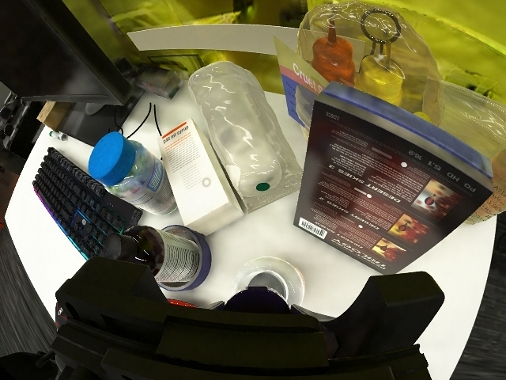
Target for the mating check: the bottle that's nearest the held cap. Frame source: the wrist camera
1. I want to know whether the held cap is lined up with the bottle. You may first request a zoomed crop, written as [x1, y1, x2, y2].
[200, 220, 350, 370]
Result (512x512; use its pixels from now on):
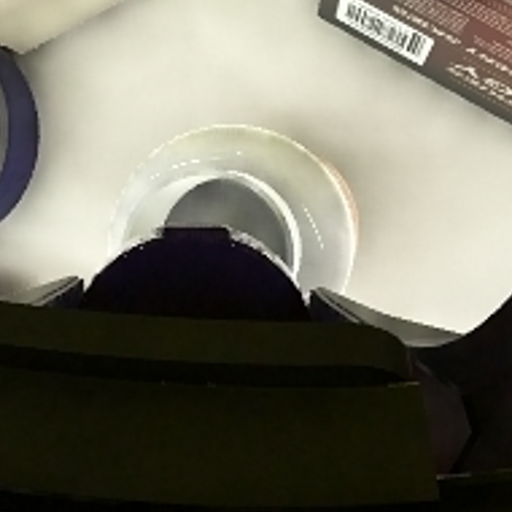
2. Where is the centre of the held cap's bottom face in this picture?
(193, 332)
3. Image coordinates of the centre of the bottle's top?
(205, 255)
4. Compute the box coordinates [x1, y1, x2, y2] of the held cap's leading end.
[79, 222, 307, 433]
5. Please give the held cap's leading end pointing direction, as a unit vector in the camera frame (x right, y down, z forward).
[0.03, 0.27, 0.96]
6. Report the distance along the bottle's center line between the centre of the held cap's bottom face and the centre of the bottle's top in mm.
Can't tell exactly when looking along the axis: about 1 to 21 mm. A look from the side would settle it.
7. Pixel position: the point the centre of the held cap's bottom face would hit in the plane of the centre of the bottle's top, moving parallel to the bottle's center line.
(206, 321)
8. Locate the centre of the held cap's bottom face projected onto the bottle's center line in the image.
(192, 260)
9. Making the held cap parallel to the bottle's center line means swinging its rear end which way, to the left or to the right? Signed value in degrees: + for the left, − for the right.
12
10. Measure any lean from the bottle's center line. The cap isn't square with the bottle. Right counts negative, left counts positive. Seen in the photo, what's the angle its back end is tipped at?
-12°
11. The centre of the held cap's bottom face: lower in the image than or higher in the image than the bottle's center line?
lower
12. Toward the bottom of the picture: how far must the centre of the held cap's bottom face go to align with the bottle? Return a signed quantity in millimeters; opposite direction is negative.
-15
